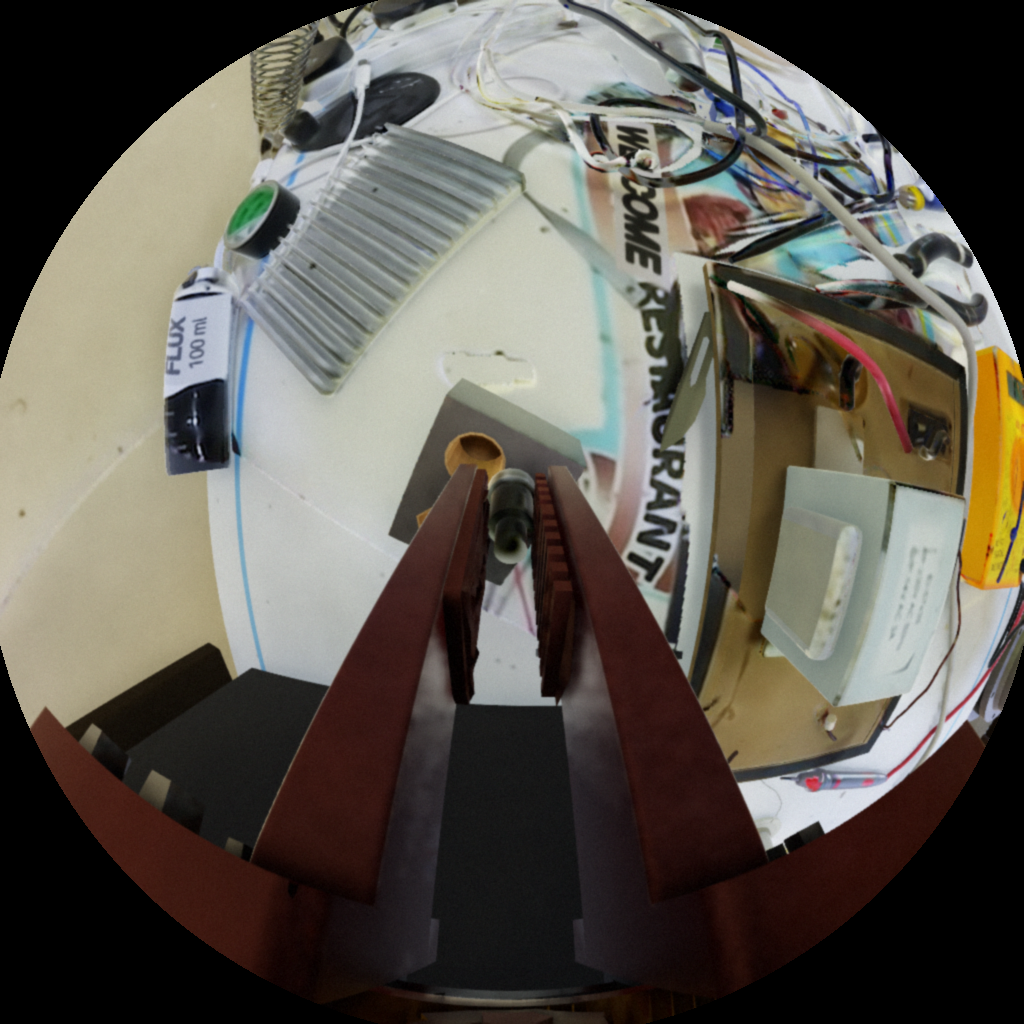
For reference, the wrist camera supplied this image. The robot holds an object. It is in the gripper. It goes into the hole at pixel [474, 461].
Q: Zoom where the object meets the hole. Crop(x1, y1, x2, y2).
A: crop(430, 410, 640, 620)
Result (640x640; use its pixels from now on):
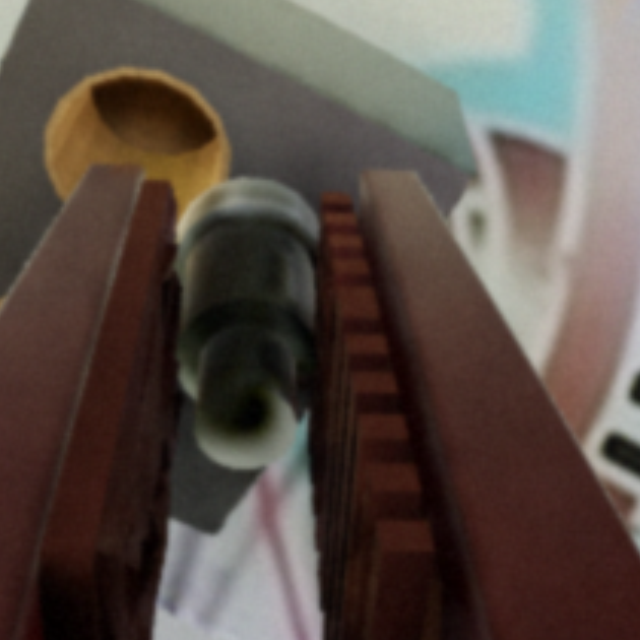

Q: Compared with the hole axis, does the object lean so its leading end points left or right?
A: left

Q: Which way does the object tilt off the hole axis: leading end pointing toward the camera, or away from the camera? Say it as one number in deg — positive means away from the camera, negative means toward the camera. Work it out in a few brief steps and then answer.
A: If it were straight, the object would be seen about 29° from end-on
It's seen about 26° from end-on
Its back end leans 29 - 26 = 3° toward the camera, so its leading end points away from the camera
=> 3

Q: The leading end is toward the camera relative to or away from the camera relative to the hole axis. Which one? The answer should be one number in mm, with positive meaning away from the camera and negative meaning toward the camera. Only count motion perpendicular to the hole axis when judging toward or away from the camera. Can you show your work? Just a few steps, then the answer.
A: Leading end at (249, 240), hole at (136, 156)
Gap along the axis ≈ 2.6 mm
Pushed straight in, it lands at (251, 225)
Its miss has a component of 37.6 px away from the camera
Scale that way ≈ 10.12 px/mm
Offset = 37.6 / 10.12 = 3.7 mm
=> 3.7
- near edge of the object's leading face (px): (268, 174)
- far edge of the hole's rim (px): (119, 230)
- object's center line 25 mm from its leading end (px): (246, 403)
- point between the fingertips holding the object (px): (249, 314)
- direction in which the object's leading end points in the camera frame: [0.01, -0.49, 0.87]
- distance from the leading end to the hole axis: 12.0 mm
